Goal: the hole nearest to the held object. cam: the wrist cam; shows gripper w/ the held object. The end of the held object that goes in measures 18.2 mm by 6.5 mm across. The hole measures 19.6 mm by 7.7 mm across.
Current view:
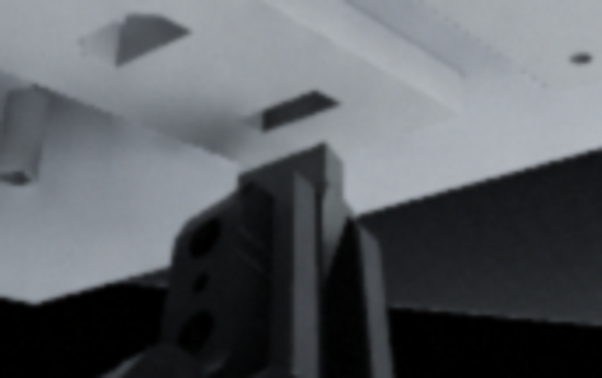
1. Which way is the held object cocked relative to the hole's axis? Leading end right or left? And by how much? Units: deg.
3 deg right
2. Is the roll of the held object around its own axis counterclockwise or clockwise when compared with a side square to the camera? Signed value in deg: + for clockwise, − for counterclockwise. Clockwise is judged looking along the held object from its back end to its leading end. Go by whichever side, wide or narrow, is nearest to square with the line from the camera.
-33
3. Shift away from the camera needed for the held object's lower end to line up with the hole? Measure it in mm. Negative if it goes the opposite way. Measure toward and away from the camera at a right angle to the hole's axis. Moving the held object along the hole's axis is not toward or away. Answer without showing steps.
-1.6
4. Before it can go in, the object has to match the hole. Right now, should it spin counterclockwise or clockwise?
counterclockwise
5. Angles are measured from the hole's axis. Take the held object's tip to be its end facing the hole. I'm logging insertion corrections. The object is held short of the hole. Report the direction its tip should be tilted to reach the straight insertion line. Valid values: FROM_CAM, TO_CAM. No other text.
TO_CAM
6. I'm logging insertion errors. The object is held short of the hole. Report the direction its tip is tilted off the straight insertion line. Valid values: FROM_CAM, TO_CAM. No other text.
FROM_CAM
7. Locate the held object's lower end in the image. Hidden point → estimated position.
(290, 169)
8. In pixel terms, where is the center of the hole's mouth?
(287, 113)
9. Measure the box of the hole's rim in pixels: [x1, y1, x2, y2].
[234, 91, 342, 133]
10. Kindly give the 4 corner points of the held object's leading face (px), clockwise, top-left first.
(237, 174), (326, 141), (344, 164), (256, 196)
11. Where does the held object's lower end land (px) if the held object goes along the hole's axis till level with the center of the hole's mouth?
(290, 116)
